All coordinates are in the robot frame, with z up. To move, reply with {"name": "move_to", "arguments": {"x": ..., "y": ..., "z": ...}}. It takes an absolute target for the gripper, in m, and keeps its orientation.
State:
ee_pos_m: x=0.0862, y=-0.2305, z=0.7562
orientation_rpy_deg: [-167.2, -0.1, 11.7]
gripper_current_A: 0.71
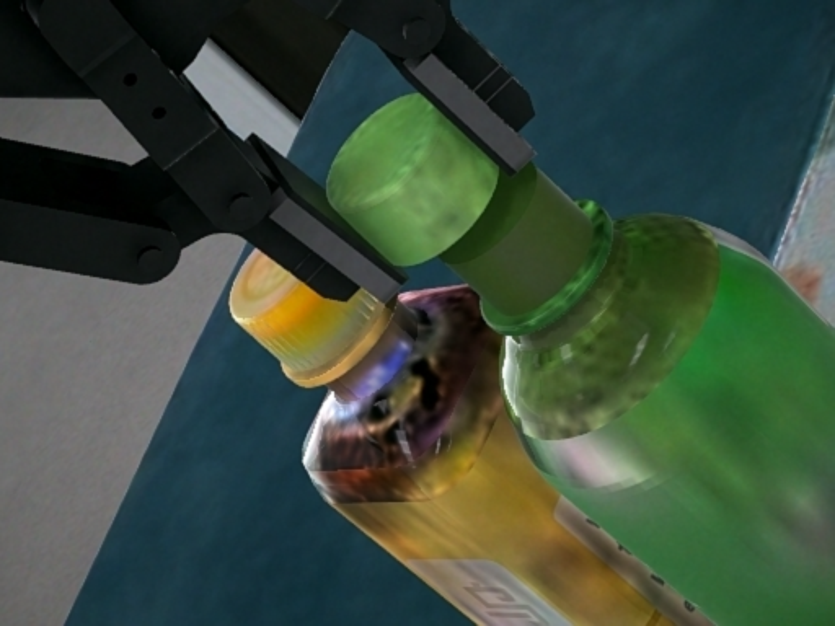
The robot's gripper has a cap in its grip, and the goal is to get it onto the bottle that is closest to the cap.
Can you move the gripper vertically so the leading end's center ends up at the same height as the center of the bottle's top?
{"name": "move_to", "arguments": {"x": 0.0862, "y": -0.2305, "z": 0.7480}}
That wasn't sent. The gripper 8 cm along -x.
{"name": "move_to", "arguments": {"x": 0.0062, "y": -0.2305, "z": 0.7562}}
